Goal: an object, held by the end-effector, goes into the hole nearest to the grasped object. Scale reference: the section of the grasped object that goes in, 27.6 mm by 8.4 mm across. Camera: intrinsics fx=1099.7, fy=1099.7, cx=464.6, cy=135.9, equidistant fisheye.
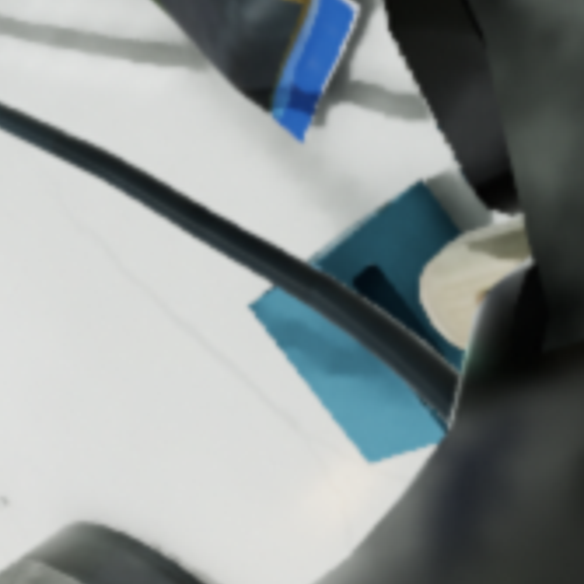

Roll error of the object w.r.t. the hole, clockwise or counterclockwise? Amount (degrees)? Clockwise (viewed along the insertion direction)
Clockwise, 2°

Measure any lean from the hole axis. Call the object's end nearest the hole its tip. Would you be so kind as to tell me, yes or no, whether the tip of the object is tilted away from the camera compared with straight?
No

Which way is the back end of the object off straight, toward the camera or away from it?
Away from the camera, by 5°.

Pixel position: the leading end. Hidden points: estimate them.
(435, 306)

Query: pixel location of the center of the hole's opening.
(399, 320)

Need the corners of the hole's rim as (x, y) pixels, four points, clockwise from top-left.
(349, 281), (374, 260), (447, 357), (424, 381)

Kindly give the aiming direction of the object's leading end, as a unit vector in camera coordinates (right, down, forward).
[-0.71, 0.25, 0.66]

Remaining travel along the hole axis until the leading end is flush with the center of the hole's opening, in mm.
14.8 mm

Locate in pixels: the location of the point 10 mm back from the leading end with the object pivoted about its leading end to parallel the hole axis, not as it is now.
(462, 293)
